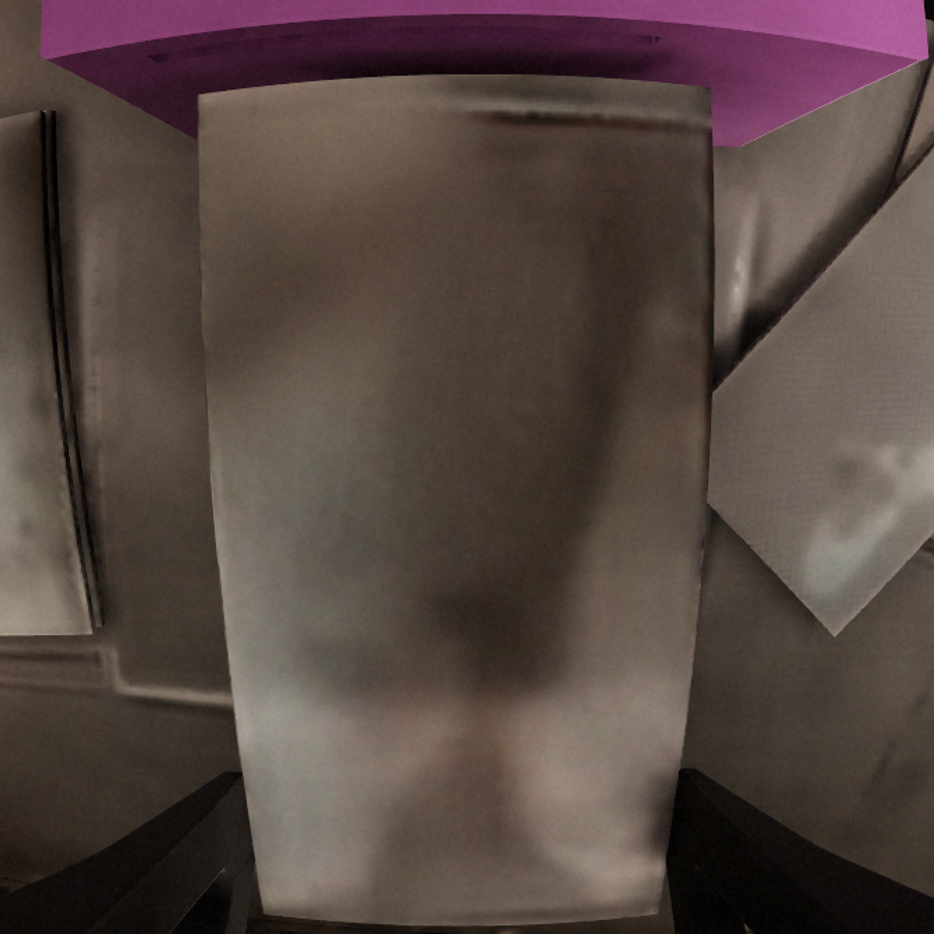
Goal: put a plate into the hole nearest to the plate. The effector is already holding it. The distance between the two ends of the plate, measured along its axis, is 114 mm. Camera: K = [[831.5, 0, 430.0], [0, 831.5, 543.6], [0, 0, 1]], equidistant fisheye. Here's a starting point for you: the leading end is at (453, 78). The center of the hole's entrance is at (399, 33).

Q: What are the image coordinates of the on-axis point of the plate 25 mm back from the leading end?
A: (457, 287)

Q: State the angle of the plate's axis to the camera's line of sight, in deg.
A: 74

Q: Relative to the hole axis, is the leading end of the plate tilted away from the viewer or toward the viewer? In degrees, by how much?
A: 1° away

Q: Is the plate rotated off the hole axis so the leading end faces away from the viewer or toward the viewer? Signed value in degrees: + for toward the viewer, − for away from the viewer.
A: -1

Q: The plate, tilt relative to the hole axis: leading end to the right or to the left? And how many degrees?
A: 0°

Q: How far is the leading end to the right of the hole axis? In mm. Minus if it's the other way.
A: 6

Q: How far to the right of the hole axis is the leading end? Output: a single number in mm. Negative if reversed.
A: 6

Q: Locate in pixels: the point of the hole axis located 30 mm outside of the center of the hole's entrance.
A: (403, 277)

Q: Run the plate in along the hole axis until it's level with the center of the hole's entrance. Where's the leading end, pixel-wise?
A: (452, 29)

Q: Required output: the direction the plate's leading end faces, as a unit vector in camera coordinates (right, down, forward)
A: [-0.02, -0.96, -0.27]
